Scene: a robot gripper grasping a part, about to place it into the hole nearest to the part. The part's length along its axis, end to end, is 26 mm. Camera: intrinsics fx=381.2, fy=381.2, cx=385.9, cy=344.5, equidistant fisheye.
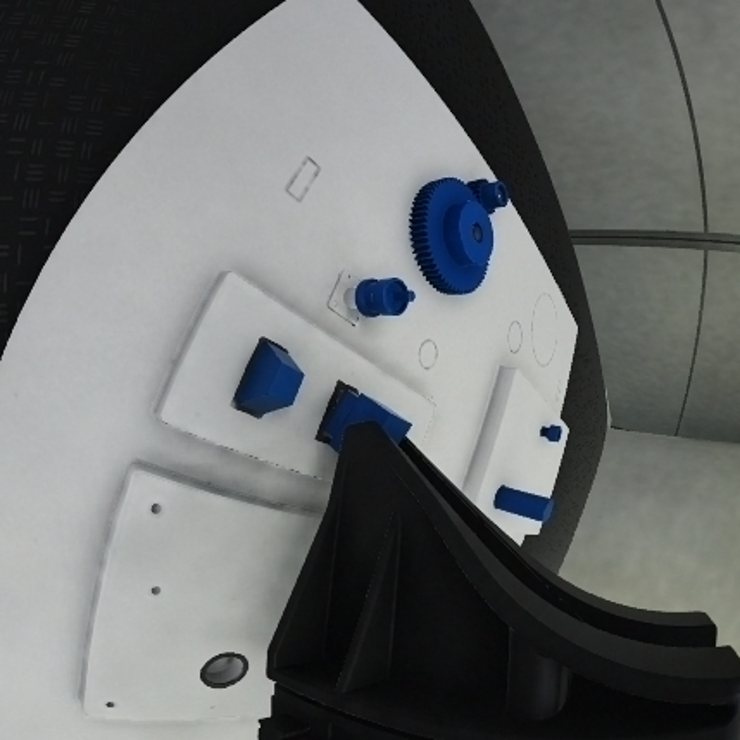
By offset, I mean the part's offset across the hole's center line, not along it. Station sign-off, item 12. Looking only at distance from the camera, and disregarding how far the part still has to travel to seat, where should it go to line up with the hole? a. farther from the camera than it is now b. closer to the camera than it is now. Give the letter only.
a
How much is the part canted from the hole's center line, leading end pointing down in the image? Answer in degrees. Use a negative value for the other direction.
-16
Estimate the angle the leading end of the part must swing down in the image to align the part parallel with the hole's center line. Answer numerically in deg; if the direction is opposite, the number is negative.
16
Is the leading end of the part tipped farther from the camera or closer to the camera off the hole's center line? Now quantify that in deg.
0°
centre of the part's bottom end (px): (341, 411)
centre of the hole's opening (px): (341, 415)
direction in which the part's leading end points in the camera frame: [-0.61, -0.30, 0.73]
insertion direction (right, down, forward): [-0.71, -0.05, 0.70]
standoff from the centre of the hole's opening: 2.8 mm
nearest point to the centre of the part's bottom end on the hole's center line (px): (345, 417)
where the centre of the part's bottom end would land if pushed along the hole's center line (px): (336, 410)
